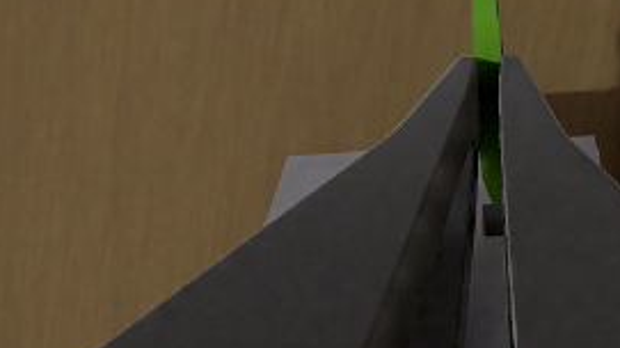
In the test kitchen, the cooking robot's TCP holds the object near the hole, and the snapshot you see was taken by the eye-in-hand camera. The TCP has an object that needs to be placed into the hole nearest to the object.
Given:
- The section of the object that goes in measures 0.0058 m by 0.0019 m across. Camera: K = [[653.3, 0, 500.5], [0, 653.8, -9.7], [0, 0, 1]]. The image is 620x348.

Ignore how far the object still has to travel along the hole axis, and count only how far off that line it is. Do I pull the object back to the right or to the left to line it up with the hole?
right
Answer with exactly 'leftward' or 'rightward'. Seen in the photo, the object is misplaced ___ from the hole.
leftward
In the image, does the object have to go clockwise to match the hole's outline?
No.
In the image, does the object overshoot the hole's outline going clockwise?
Yes.
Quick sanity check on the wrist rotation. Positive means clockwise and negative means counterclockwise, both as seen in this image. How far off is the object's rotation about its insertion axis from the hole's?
10°
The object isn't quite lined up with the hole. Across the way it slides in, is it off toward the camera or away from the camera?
away
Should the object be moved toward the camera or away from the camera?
toward the camera
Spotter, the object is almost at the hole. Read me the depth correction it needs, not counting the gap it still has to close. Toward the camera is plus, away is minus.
+3.1 mm
